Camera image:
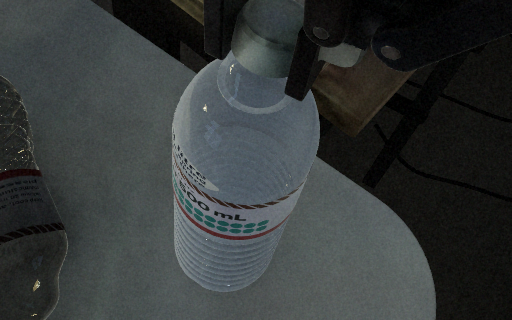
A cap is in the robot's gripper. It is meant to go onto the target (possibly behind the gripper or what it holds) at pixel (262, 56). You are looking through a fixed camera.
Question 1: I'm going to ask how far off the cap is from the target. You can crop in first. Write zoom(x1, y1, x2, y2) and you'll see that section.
zoom(200, 0, 330, 130)
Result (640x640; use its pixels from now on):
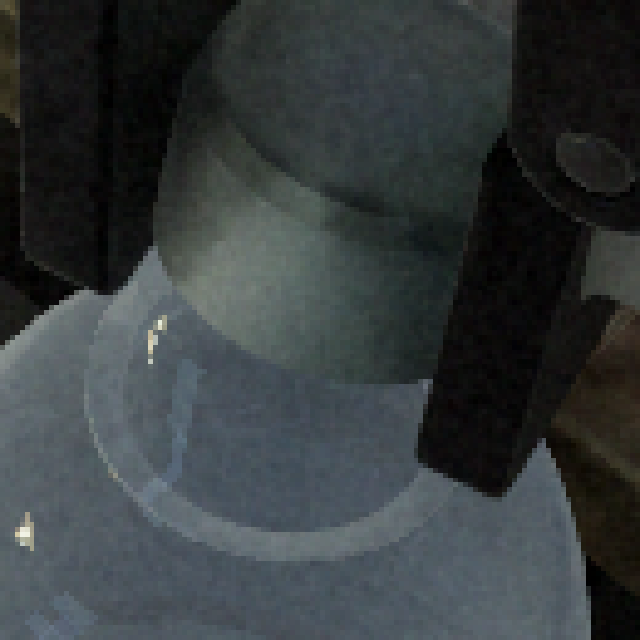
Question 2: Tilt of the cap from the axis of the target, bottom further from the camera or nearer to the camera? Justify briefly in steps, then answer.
Bottom at [338, 243]
10 mm back along its center line: [372, 136]
If it were straight, that would be at [358, 146]
The difference has a component of 13.7 px further from the camera
At about 11.01 px/mm, that's 13.7 / 11.01 = 1.2 mm
Its top leans asin(1.2 / 10) = 7° that way, so its bottom points nearer to the camera
=> Nearer
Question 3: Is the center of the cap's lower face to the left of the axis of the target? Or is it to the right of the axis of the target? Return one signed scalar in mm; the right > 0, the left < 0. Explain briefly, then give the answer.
Bottom at [338, 243], target at [305, 278]
Gap along the axis ≈ 3.1 mm
Pushed straight on, it lands at [332, 272]
Its miss has a component of 24.3 px to the right
Scale that way ≈ 13.95 px/mm
Offset = 24.3 / 13.95 = 1.7 mm
=> 1.7
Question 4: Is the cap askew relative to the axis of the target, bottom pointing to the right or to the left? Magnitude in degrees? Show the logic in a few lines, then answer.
Bottom at [338, 243]
10 mm back along its center line: [372, 136]
If it were straight, that would be at [358, 146]
The difference has a component of 12.0 px to the right
At about 14.74 px/mm, that's 12.0 / 14.74 = 0.8 mm
Its top leans asin(0.8 / 10) = 5° that way, so its bottom points to the left
=> 5° left
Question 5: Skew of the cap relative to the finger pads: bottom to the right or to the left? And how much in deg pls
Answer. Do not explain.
1° left
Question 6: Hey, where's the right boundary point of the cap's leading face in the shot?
[521, 294]
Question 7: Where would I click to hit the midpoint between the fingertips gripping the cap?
[321, 283]
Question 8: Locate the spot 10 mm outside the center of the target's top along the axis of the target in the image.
[324, 184]
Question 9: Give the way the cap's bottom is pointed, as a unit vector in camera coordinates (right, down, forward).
[-0.22, 0.57, 0.79]
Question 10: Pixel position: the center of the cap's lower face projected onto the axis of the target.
[311, 250]
